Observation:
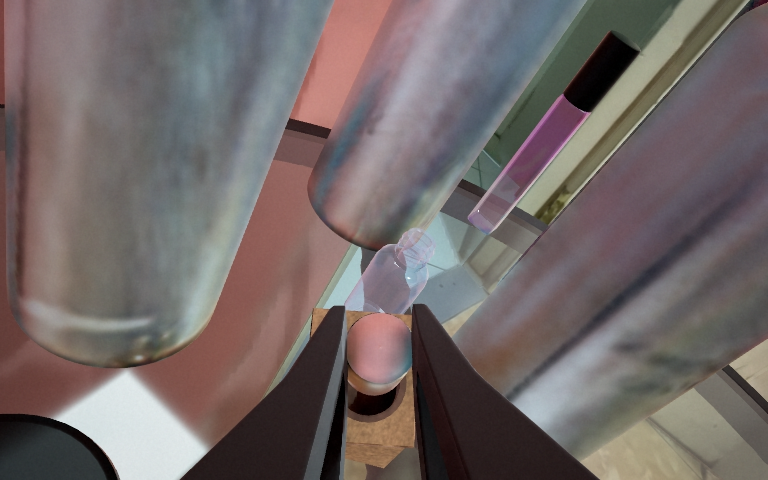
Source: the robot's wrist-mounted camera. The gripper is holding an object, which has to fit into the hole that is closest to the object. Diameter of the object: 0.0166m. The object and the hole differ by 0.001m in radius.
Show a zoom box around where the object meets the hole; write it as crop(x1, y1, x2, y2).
crop(290, 310, 420, 440)
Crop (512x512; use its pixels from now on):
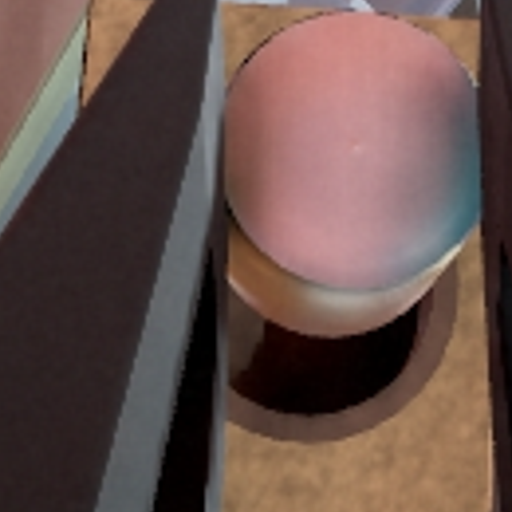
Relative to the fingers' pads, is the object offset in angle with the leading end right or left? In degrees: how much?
4° left
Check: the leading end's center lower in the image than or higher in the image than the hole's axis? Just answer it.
Higher
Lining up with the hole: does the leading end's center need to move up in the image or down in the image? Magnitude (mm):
2.9 mm down
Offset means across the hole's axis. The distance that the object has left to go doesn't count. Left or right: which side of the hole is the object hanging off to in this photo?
right
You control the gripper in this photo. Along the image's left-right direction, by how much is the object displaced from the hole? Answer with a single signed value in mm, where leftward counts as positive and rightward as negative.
-0.9 mm
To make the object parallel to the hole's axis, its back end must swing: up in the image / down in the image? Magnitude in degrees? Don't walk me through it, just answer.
1° down
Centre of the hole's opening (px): [308, 284]
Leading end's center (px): [330, 210]
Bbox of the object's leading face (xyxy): [207, 89, 452, 337]
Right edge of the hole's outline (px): [433, 285]
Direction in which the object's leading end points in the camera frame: [-0.08, 0.38, 0.92]
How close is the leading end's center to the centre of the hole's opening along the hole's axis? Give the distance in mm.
Can't tell exactly from nearly end-on: probably 11 to 28 mm. A look from the side would help.
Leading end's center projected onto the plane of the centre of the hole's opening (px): [321, 245]
